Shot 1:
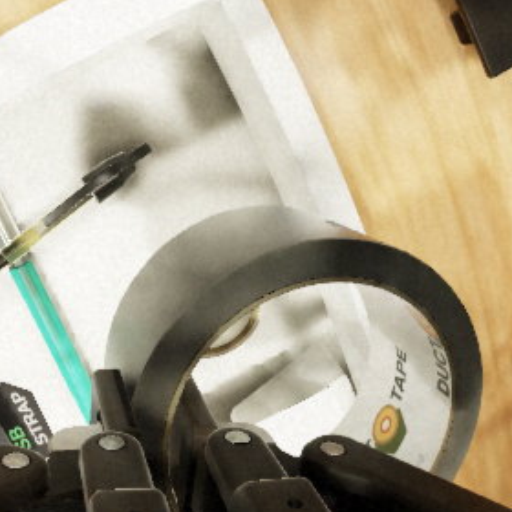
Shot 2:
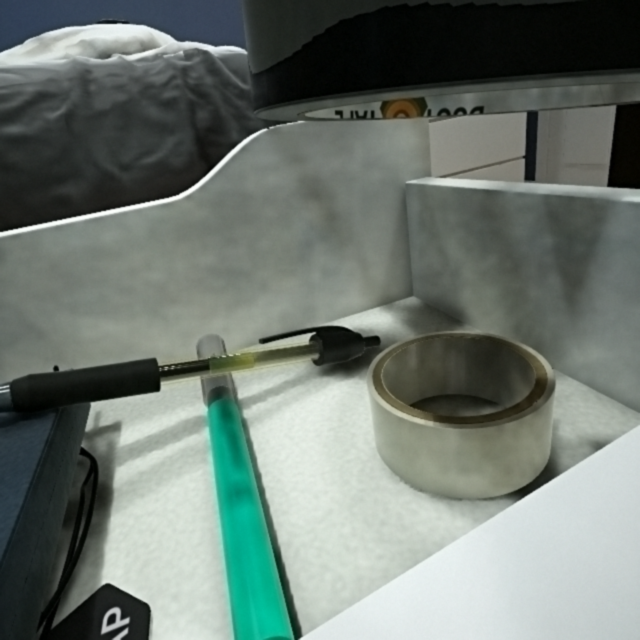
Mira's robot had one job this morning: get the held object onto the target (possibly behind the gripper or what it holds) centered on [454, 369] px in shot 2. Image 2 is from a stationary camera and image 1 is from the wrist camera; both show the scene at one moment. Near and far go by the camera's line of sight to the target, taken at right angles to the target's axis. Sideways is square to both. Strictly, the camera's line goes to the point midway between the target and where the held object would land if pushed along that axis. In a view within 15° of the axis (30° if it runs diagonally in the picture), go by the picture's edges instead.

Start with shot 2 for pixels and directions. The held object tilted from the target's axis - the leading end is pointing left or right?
left
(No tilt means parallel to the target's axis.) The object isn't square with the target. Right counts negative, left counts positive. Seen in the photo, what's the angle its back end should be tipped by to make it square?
5.8°
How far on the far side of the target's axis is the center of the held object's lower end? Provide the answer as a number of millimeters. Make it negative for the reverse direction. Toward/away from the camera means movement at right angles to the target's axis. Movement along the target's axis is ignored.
3.5
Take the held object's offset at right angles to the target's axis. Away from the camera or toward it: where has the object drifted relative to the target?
Away from it
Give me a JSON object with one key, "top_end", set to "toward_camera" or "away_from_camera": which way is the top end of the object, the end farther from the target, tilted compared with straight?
{"top_end": "away_from_camera"}
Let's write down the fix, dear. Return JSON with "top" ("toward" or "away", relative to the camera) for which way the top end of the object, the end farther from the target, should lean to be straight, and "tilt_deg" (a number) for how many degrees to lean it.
{"top": "toward", "tilt_deg": 2.5}
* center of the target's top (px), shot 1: [205, 302]
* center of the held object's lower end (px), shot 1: [259, 361]
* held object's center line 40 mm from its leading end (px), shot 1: [307, 419]
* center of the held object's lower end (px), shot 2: [484, 111]
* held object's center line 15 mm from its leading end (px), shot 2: [492, 26]
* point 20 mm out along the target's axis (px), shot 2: [451, 302]
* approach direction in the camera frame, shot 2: [0.16, 0.90, 0.41]
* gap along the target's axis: 62.6 mm
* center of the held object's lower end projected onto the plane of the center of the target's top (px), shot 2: [484, 363]
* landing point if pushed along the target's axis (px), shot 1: [226, 298]
